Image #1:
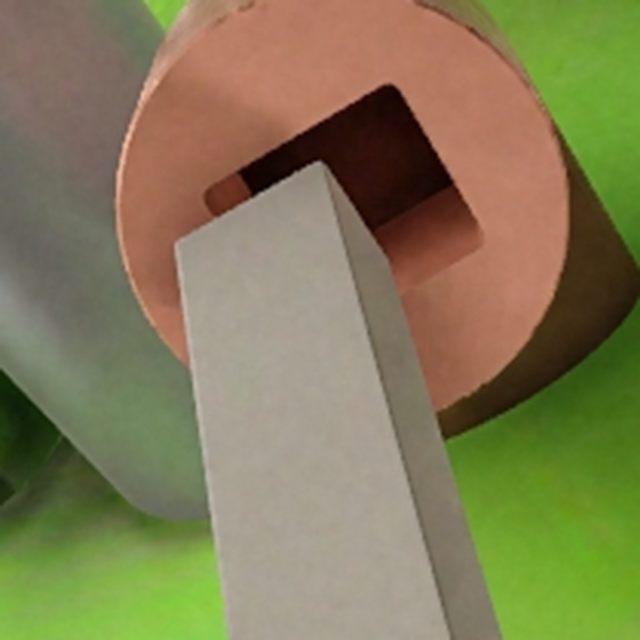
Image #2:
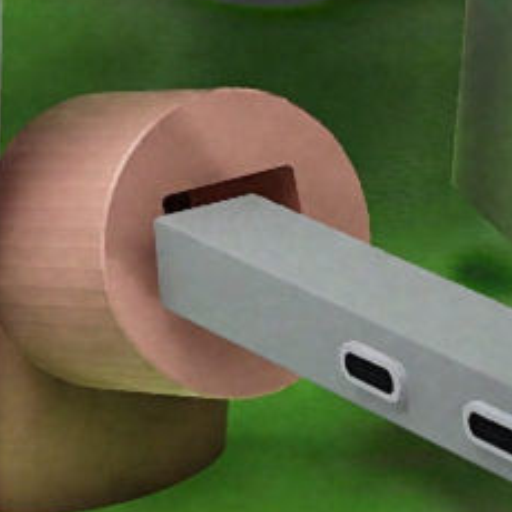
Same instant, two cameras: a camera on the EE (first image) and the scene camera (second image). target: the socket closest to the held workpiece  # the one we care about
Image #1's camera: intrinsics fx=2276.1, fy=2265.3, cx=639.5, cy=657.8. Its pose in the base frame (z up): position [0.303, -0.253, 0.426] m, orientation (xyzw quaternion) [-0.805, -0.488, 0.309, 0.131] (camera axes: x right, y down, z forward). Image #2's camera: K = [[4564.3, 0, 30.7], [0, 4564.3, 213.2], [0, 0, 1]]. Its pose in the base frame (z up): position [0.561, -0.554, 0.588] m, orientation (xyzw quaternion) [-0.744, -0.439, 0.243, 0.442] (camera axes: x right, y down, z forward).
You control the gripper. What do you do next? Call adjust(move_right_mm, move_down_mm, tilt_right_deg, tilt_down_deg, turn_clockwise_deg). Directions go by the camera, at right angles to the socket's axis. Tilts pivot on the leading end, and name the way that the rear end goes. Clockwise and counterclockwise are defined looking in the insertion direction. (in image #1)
adjust(5.7, -2.3, -5, -12, 0)
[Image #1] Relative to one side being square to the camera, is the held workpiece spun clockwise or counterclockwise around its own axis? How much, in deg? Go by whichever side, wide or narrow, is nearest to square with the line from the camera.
20 degrees counterclockwise
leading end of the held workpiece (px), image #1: (282,252)
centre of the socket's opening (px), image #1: (346,218)
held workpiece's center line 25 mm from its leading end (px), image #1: (313,391)
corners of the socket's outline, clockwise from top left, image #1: (198,193), (393,78), (490,242), (301,352)
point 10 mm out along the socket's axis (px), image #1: (348,245)
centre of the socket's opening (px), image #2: (239,243)
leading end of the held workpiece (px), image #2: (206,249)
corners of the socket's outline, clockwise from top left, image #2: (161,196), (292,163), (316,289), (186,325)
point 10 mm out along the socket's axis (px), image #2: (279,244)
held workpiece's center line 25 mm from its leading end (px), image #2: (310,298)
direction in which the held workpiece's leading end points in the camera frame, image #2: [-0.47, -0.23, 0.85]
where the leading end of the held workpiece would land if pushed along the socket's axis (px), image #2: (197,249)
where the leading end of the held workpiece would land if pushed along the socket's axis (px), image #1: (282,246)
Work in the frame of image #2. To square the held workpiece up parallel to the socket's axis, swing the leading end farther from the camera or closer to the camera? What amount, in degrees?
2 degrees farther
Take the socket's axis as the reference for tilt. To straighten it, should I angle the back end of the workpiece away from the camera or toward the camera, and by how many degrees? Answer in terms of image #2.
Toward the camera, 2 degrees
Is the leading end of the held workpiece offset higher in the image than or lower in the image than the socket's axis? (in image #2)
lower
